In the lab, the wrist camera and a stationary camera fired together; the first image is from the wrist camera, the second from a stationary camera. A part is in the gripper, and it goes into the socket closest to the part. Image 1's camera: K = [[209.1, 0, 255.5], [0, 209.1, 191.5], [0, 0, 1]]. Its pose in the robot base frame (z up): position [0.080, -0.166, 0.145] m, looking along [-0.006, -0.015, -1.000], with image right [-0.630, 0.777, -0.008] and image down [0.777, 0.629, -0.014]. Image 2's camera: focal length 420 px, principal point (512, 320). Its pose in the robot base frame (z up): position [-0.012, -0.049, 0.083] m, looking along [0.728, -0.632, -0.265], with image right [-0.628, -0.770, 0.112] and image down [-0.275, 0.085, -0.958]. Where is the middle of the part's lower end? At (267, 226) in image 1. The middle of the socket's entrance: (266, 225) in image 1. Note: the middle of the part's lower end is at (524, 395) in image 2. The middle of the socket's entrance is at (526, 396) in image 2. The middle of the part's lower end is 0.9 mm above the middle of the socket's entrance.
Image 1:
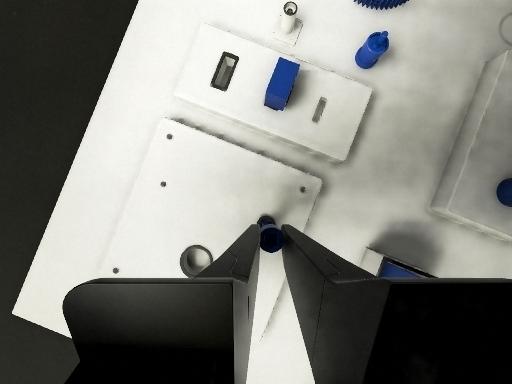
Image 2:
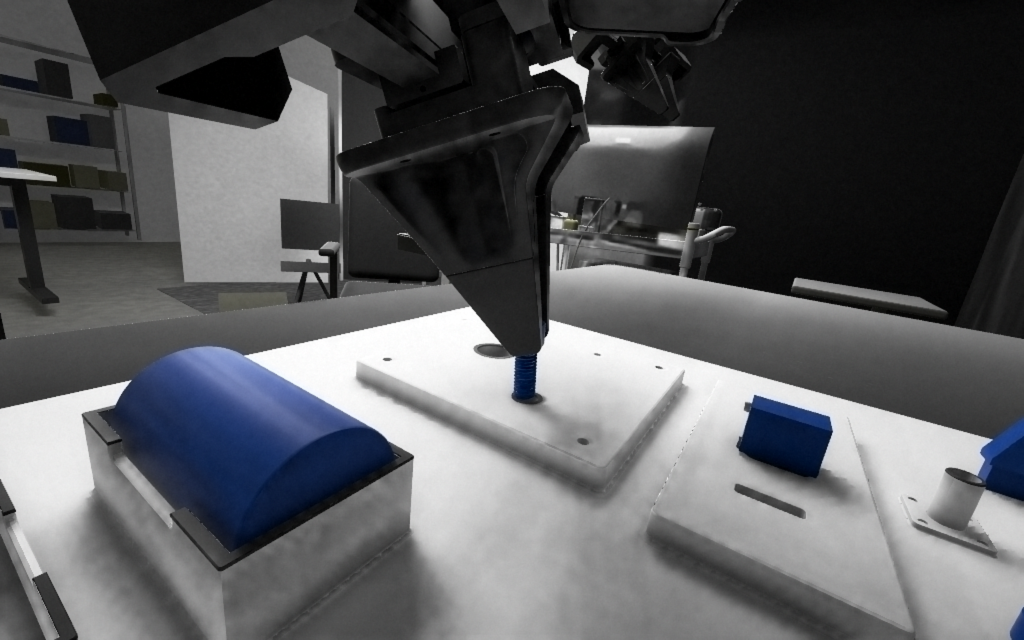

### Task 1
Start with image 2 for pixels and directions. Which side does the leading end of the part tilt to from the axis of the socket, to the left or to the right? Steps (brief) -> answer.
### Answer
Leading end at (524, 395)
10 mm back along its center line: (525, 370)
If it were straight, that would be at (527, 370)
The difference has a component of 2.2 px to the left
At about 2.74 px/mm, that's 2.2 / 2.74 = 0.8 mm
Its tail end leans asin(0.8 / 10) = 5° that way, so its leading end points to the right
Final answer: right
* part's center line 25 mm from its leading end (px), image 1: (270, 238)
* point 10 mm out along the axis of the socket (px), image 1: (266, 227)
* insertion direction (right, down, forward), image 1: [0.01, 0.01, 1.00]
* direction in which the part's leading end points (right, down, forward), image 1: [-0.01, -0.06, 1.00]
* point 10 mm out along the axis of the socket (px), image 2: (530, 372)
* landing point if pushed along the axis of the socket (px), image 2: (523, 397)
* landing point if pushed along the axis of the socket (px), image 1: (267, 226)
